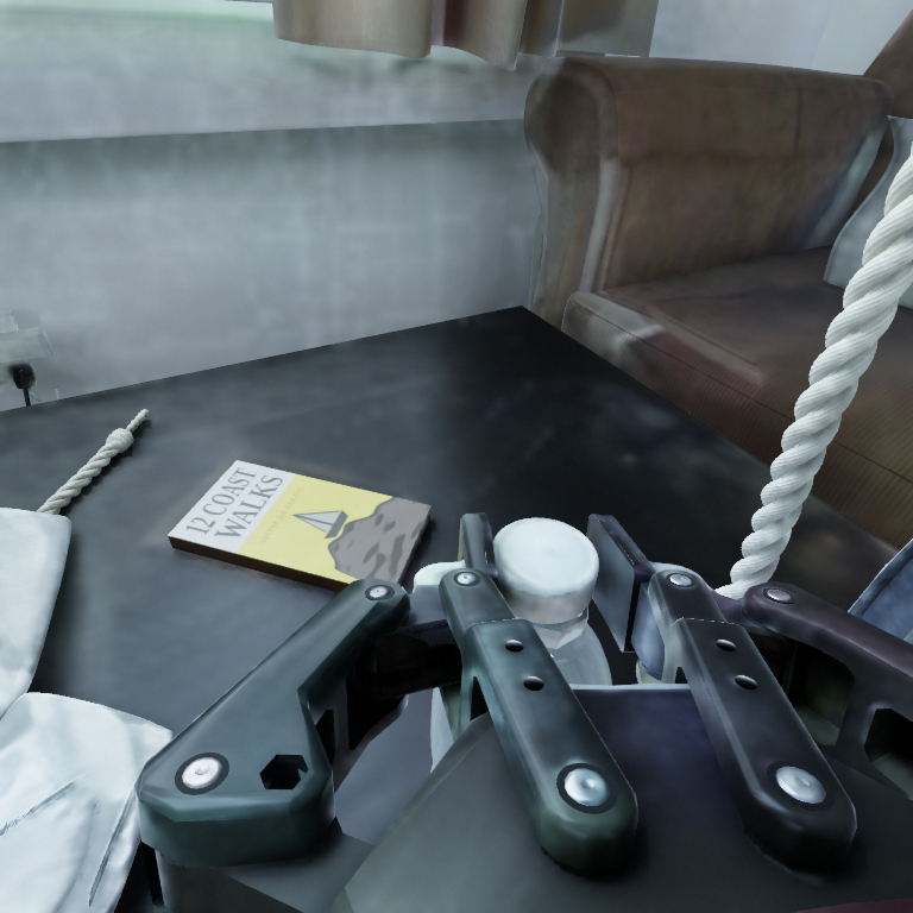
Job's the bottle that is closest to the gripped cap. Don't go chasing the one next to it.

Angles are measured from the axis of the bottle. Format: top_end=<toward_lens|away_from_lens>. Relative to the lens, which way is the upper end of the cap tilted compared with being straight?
top_end=away_from_lens
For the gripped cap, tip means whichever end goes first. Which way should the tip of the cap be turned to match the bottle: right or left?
Left
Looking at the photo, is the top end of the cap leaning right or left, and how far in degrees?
Left, 2°
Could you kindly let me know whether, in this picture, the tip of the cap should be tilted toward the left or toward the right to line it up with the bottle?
The tip should be tilted toward the left.
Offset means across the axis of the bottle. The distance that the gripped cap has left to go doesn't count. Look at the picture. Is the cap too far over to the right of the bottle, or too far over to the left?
left
